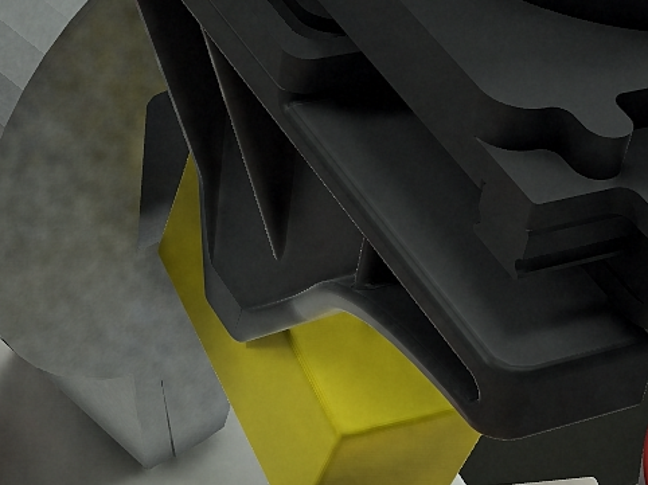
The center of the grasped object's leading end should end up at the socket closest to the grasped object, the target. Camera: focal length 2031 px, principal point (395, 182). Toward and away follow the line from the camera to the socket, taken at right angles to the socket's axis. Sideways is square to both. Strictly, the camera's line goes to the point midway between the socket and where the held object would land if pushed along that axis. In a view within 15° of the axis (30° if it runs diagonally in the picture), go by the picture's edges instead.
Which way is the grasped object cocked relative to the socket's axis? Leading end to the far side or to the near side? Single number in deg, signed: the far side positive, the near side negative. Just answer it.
1
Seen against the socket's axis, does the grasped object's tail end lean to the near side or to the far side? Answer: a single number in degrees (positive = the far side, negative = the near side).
-1
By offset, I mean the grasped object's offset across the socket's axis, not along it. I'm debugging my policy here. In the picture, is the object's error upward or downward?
Downward
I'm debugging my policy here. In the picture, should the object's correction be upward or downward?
Upward
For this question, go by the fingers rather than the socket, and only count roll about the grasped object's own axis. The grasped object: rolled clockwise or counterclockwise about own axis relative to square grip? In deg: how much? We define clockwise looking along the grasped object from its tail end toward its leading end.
clockwise, 1 degree
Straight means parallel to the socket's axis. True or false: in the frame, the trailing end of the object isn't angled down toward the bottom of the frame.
False
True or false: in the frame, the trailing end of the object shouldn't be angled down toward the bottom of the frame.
True
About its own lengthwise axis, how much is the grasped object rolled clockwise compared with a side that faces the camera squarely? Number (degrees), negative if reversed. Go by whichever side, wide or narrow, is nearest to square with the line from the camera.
31
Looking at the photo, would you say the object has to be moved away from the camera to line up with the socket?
No
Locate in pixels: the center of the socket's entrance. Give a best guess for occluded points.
(217, 143)
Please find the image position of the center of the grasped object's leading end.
(248, 183)
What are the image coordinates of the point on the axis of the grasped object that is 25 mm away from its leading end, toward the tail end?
(308, 295)
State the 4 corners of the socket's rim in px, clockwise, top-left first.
(147, 98), (298, 34), (280, 183), (136, 252)
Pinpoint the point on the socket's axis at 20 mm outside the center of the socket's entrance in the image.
(295, 203)
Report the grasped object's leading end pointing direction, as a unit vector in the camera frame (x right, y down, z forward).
[-0.44, -0.74, 0.51]
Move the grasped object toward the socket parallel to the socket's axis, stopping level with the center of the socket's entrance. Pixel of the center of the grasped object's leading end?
(219, 161)
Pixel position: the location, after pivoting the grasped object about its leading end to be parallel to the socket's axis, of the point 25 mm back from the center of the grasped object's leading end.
(346, 260)
